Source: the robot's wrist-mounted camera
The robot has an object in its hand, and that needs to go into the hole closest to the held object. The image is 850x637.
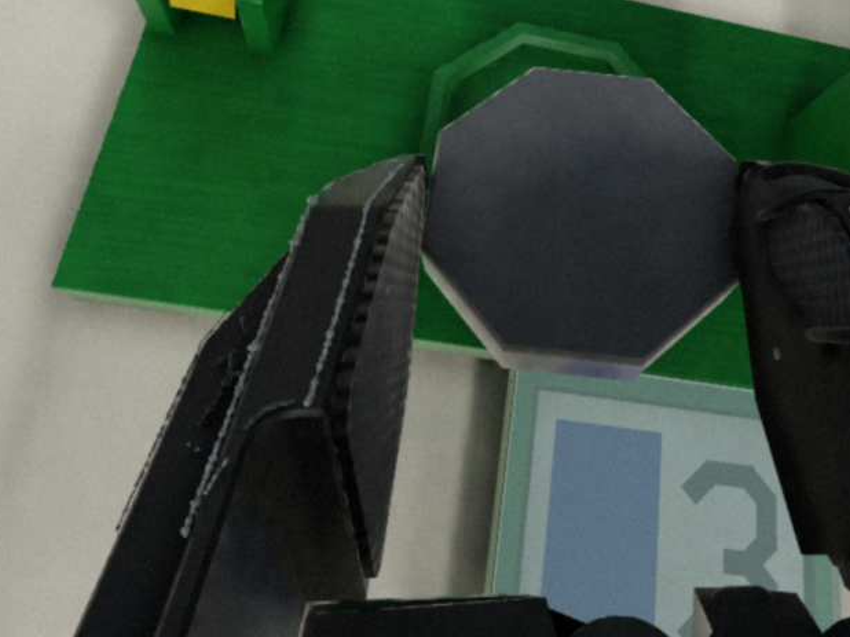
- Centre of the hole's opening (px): (556, 144)
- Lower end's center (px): (576, 231)
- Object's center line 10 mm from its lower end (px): (583, 206)
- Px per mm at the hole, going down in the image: 4.5
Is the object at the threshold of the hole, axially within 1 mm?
No
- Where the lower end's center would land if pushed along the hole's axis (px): (537, 275)
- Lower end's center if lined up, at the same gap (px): (596, 78)
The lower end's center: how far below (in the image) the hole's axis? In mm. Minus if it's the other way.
27.2
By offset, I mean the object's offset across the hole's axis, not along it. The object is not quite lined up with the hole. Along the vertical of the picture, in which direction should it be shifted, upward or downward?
Upward
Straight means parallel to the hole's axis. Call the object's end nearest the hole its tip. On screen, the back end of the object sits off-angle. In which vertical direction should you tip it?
Down
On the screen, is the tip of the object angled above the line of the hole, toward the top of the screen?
No
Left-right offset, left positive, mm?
4.0 mm
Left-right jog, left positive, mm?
-4.0 mm
